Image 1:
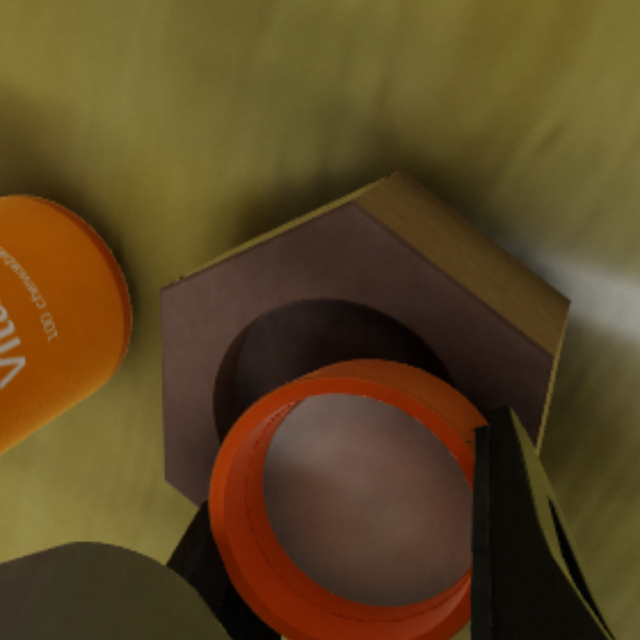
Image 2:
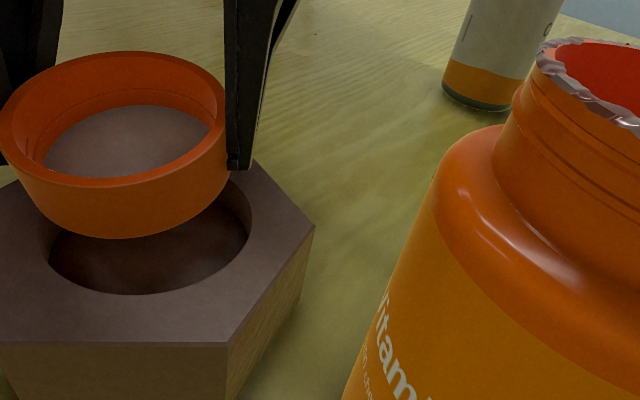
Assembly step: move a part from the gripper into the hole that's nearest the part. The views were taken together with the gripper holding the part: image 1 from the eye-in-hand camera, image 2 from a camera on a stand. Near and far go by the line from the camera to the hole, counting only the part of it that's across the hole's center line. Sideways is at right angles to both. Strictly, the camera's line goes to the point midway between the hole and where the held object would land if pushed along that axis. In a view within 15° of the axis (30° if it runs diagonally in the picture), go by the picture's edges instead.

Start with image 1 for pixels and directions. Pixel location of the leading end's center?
[375, 491]
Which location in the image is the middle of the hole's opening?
[333, 427]
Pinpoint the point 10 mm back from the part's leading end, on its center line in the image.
[359, 508]
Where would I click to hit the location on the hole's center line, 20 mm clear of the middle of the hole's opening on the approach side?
[296, 475]
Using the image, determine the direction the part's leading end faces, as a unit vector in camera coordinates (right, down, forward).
[0.37, -0.24, 0.90]
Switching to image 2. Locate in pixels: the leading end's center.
[137, 164]
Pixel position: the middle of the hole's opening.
[152, 215]
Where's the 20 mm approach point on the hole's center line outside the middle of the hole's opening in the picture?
[146, 149]
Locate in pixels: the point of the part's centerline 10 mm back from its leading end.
[128, 136]
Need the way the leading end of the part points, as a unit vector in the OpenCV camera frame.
[-0.11, 0.64, 0.76]
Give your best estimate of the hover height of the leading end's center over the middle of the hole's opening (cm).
0.68
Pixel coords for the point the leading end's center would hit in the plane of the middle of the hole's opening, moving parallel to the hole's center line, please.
[139, 184]
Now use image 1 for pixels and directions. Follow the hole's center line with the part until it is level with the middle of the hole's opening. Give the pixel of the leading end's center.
[385, 475]
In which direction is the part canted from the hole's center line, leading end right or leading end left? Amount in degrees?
6 degrees right
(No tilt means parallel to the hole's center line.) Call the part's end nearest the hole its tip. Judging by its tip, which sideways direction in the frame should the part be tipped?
Left
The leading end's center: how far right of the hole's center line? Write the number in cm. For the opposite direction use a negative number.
1.32
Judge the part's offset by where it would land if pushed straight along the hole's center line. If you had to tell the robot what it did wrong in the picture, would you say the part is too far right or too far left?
I'd say it's too far right.
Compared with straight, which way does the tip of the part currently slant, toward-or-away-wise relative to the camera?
Away from the camera
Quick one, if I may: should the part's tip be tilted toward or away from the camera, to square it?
Toward
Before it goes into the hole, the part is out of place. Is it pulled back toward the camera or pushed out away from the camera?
Pushed out
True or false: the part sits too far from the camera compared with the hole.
True
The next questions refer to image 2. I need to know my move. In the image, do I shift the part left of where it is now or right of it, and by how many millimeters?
Right of it, 2.3 mm
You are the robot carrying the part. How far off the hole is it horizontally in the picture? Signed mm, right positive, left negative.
-2.3 mm
